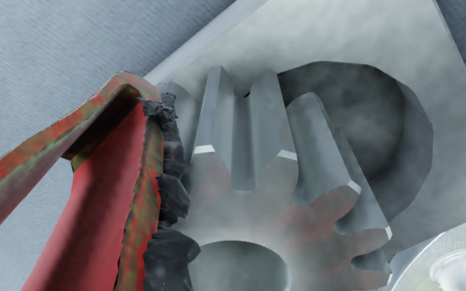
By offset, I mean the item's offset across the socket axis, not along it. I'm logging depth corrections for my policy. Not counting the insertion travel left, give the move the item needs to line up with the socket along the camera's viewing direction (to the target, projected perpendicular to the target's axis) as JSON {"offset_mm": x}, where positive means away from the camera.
{"offset_mm": 5.0}
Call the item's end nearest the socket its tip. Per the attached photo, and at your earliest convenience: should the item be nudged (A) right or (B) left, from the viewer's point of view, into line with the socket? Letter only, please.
A
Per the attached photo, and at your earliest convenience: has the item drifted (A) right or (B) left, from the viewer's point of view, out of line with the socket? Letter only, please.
B
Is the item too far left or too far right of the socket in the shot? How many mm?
Left, 16.8 mm
